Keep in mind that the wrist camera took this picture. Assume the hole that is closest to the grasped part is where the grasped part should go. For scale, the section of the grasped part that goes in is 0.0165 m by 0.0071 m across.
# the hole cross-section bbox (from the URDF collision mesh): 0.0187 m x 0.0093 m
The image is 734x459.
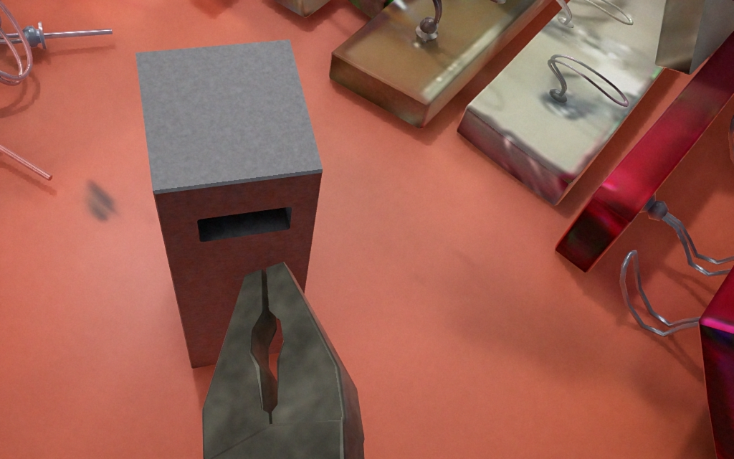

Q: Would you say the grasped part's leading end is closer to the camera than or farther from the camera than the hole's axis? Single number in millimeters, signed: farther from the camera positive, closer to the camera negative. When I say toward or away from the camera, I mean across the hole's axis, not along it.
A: -1.6
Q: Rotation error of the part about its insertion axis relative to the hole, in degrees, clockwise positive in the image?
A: -24
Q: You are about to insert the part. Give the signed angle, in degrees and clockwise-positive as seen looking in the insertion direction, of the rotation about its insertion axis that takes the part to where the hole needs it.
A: +24°
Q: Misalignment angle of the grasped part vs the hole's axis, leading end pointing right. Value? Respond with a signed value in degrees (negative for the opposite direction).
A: +5
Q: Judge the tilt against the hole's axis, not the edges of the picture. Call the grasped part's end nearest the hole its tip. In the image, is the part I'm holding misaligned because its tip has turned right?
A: Yes
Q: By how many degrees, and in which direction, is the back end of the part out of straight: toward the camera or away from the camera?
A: 11°, toward the camera
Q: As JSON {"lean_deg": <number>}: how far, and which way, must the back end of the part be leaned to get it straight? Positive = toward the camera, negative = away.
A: {"lean_deg": -11}
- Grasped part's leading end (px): (268, 273)
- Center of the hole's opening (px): (245, 224)
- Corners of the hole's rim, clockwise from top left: (196, 219), (292, 206), (289, 229), (199, 242)
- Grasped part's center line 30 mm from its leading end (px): (281, 416)
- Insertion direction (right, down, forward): [-0.24, -0.86, 0.45]
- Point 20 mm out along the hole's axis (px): (262, 315)
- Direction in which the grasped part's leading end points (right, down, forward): [-0.16, -0.76, 0.63]
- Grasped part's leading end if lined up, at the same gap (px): (255, 279)
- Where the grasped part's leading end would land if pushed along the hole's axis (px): (257, 218)
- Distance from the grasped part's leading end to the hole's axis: 3.1 mm
